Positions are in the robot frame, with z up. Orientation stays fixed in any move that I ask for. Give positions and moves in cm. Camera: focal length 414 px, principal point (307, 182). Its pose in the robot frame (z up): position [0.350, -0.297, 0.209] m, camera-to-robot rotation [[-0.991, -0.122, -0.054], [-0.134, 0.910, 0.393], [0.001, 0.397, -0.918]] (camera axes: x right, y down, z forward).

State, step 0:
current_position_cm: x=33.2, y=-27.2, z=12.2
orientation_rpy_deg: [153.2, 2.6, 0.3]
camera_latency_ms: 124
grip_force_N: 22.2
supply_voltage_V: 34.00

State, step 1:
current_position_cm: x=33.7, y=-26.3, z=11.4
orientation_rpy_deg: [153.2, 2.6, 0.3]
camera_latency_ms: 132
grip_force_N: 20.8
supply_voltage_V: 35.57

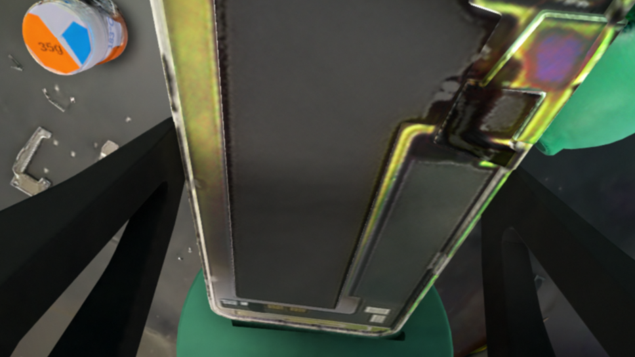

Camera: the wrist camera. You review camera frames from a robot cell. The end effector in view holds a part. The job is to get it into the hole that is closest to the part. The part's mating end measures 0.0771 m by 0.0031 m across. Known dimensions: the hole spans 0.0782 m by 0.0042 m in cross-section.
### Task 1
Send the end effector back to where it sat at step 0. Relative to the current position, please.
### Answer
x=-0.5, y=-0.9, z=0.8
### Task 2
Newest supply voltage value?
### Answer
35.57 V
